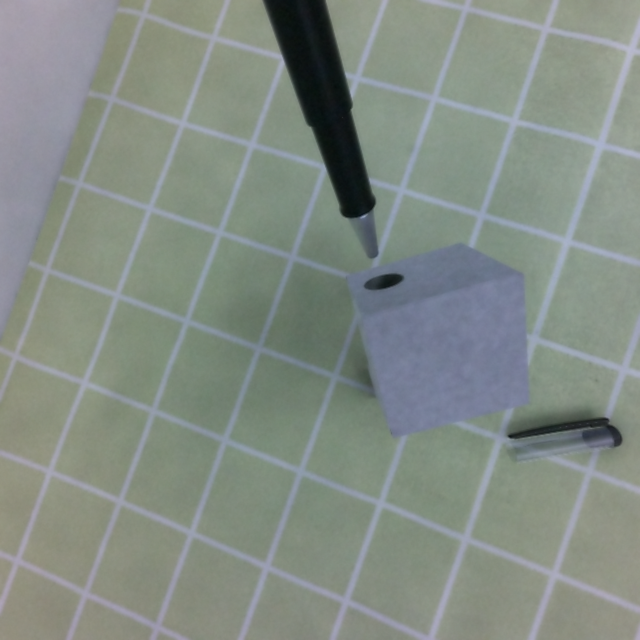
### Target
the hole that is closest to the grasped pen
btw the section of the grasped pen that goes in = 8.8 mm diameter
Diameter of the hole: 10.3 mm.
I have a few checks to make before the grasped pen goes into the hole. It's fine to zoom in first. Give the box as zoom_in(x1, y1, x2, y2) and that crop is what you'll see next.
zoom_in(250, 120, 480, 350)
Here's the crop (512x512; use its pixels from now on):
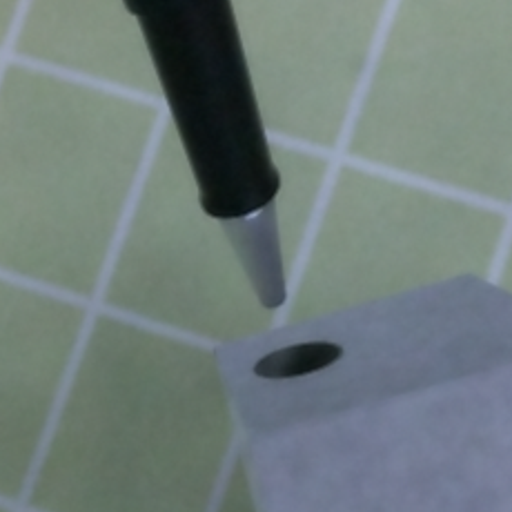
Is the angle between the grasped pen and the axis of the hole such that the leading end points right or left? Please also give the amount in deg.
3 deg right
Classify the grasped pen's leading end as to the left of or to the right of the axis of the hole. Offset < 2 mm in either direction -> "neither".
neither
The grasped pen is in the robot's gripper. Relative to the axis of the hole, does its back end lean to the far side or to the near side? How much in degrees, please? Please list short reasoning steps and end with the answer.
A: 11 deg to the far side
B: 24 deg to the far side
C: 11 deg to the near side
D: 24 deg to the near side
If it were straight, the grasped pen would be seen about 74° from end-on
It's seen about 50° from end-on
Its back end leans 74 - 50 = 24° to the near side, so its leading end points to the far side
So: D
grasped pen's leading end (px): (274, 300)
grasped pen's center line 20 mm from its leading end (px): (228, 154)
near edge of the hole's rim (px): (301, 374)
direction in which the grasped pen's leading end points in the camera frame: [0.34, 0.60, 0.72]
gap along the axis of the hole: 8.8 mm
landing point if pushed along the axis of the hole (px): (289, 368)
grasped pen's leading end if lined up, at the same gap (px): (283, 292)
